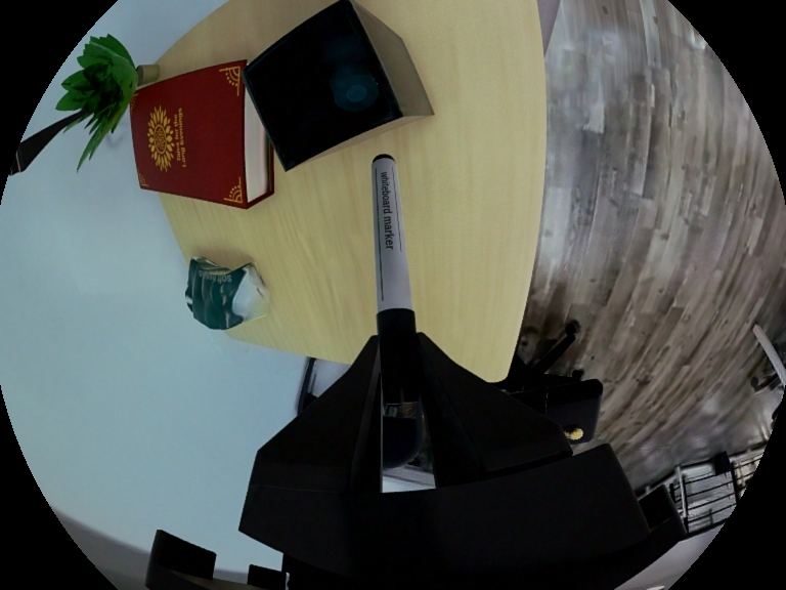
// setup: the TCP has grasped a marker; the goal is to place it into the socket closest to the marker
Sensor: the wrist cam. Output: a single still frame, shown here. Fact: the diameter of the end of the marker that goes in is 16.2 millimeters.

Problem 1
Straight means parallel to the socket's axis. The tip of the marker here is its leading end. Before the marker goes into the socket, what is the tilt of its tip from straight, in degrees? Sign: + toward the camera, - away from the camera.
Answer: -7°
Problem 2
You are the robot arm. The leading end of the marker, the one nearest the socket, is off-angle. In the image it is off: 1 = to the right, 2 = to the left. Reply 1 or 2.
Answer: 1
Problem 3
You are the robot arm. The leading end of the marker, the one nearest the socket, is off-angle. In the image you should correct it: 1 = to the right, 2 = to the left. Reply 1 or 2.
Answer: 2
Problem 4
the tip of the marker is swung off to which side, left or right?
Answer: right
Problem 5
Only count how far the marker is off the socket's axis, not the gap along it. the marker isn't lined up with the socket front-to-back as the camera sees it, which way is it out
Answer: back, away from the camera
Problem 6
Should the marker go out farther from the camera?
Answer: No
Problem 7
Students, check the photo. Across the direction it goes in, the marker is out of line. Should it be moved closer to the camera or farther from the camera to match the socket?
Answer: Closer
